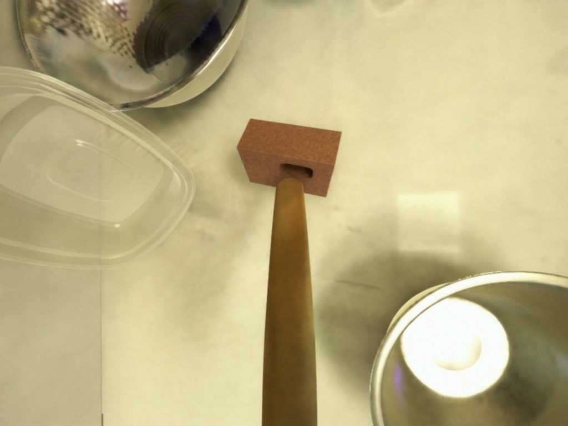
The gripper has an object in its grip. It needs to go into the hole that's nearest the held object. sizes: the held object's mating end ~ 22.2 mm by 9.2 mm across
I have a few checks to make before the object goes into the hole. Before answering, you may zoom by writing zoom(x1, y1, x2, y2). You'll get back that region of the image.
zoom(200, 130, 350, 280)
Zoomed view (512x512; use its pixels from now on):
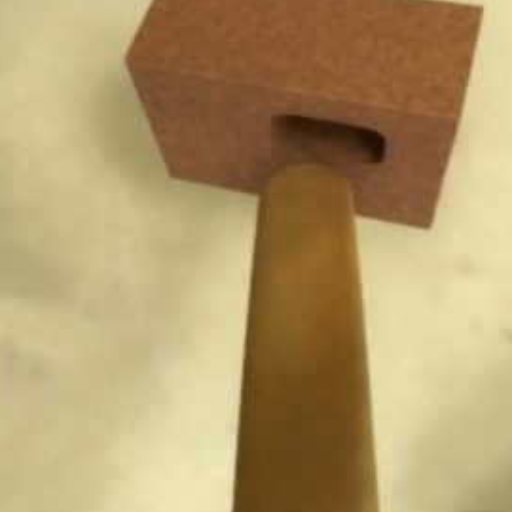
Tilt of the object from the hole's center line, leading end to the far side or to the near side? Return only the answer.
Far side
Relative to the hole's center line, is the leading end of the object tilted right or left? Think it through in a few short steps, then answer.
Leading end at (305, 177)
50 mm back along its center line: (305, 364)
If it were straight, that would be at (243, 376)
The difference has a component of 53.7 px right
At about 5.07 px/mm, that's 53.7 / 5.07 = 10.6 mm
Its back end leans asin(10.6 / 50) = 12° that way, so its leading end points left
=> Left
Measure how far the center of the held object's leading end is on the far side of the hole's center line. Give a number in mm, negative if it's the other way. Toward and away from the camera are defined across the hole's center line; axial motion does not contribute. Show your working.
Leading end at (305, 177), hole at (327, 139)
Gap along the axis ≈ 7.7 mm
Pushed straight in, it lands at (314, 151)
Its miss has a component of 15.3 px to the far side
Scale that way ≈ 2.5 px/mm
Offset = 15.3 / 2.5 = 6.1 mm
=> 6.1
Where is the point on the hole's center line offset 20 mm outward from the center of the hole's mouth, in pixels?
(305, 212)
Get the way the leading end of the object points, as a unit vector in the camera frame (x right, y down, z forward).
[0.02, -0.81, 0.59]
